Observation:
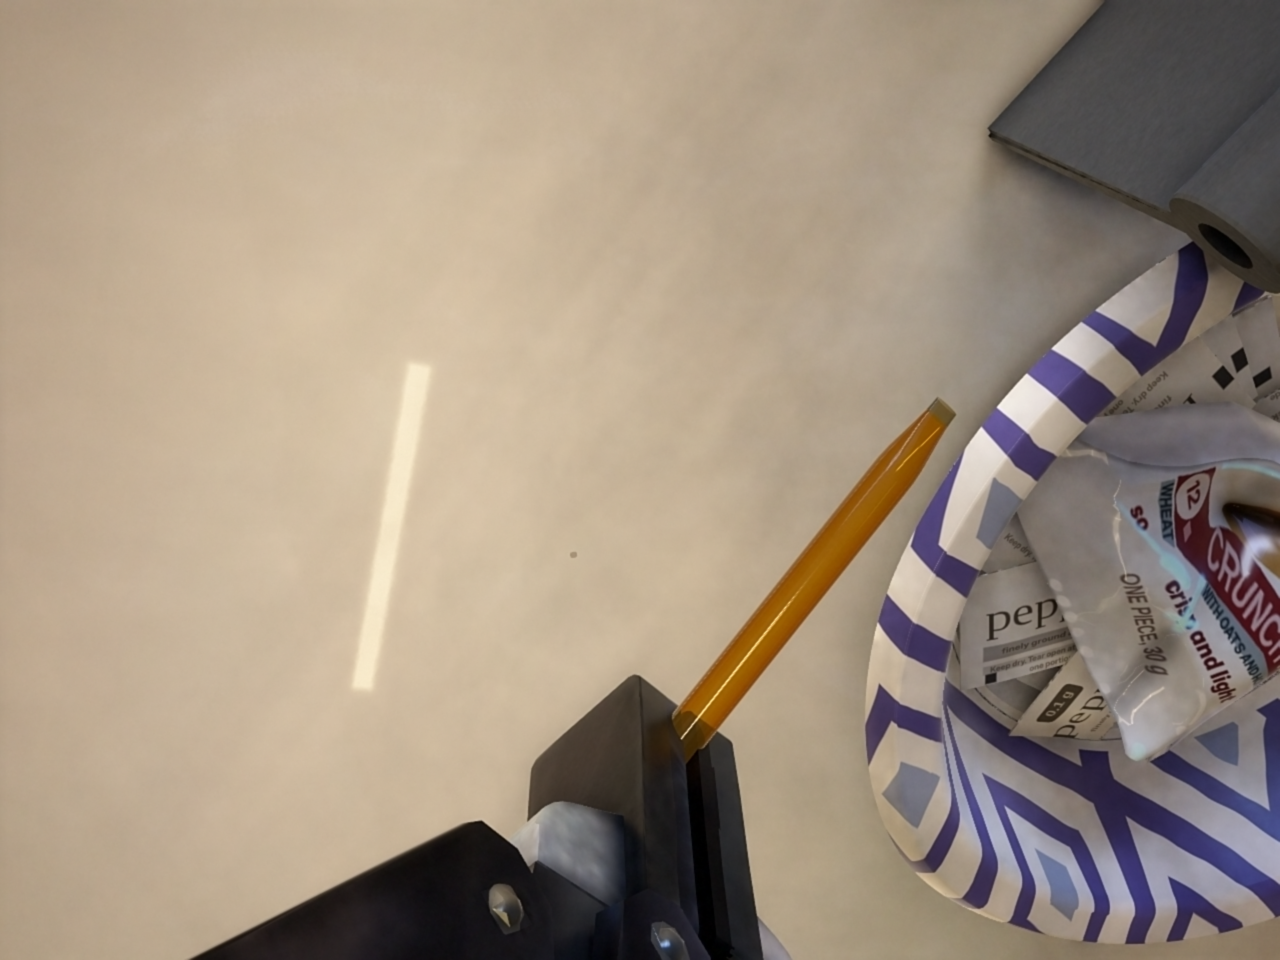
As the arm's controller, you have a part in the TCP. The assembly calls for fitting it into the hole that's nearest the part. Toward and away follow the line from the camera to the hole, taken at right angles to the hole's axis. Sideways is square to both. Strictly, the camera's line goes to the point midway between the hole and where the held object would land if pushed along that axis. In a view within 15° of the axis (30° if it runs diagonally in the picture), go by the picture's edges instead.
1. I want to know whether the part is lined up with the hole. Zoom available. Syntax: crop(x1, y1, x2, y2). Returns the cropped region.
crop(570, 0, 1280, 710)
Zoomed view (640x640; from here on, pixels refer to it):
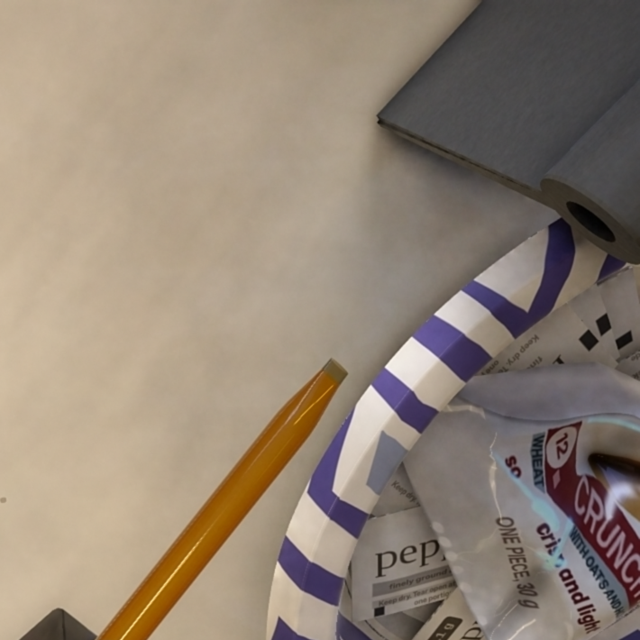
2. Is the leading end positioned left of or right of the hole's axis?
left
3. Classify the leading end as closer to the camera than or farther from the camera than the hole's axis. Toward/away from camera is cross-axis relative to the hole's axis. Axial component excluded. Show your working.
Leading end at x=339, y=366, hole at x=590, y=221
Gap along the axis ≈ 34.6 mm
Pushed straight in, it lands at x=529, y=173
Its miss has a component of 1.9 px farther from the camera
Scale that way ≈ 2.06 px/mm
Offset = 1.9 / 2.06 = 0.9 mm
Final answer: farther
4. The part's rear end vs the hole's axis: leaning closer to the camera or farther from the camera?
closer
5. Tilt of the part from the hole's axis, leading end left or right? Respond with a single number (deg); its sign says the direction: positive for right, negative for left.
-6
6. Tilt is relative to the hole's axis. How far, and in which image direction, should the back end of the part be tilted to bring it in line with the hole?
6° to the left
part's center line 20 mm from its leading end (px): x=249, y=478
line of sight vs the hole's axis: 76 degrees
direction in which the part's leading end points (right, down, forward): [0.62, -0.78, 0.00]
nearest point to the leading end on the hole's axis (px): x=394, y=415
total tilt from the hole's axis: 13 degrees
